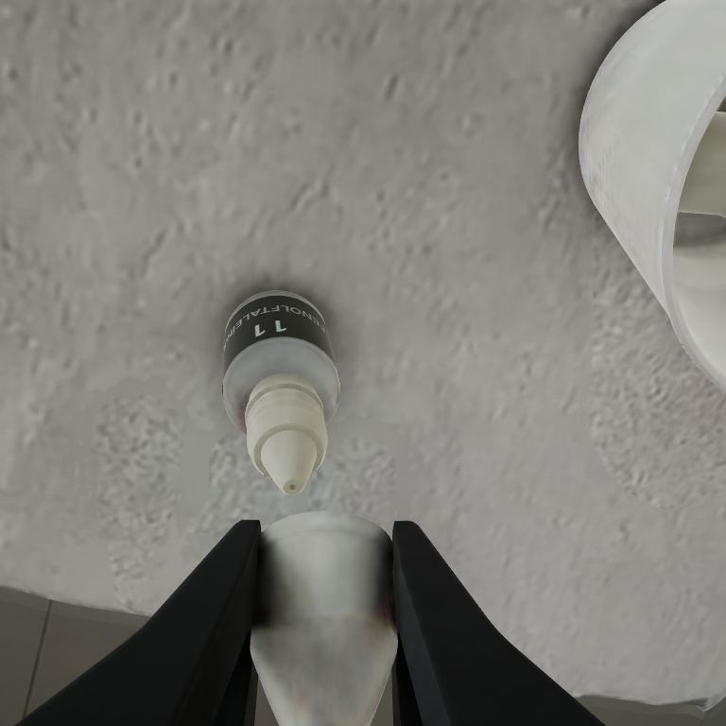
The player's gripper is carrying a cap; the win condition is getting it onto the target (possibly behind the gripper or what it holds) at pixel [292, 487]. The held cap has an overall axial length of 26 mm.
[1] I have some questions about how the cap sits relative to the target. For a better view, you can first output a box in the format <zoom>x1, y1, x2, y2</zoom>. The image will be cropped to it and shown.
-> <zoom>70, 346, 450, 726</zoom>
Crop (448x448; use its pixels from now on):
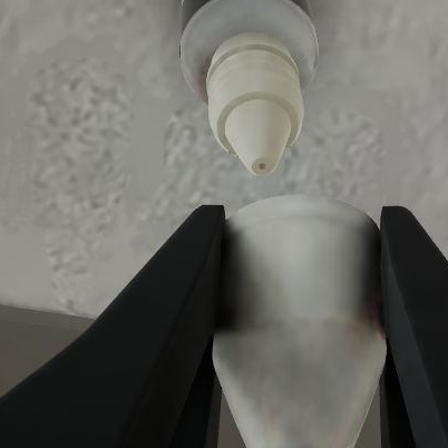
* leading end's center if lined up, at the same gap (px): (266,243)
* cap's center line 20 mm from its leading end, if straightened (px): (311,373)
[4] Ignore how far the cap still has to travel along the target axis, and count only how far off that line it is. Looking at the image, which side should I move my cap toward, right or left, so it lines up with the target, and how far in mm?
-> Left, 4 mm
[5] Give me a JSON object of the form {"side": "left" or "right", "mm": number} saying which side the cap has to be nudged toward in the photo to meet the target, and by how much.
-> {"side": "left", "mm": 4}
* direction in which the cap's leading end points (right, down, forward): [-0.05, -0.71, 0.71]
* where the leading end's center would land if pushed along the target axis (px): (290,164)
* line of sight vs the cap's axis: 57.9 degrees
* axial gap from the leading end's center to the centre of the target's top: 15 mm
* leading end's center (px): (298,240)
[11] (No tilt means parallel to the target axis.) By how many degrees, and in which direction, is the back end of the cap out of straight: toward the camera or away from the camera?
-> 18.0°, away from the camera
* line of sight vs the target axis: 35.4 degrees
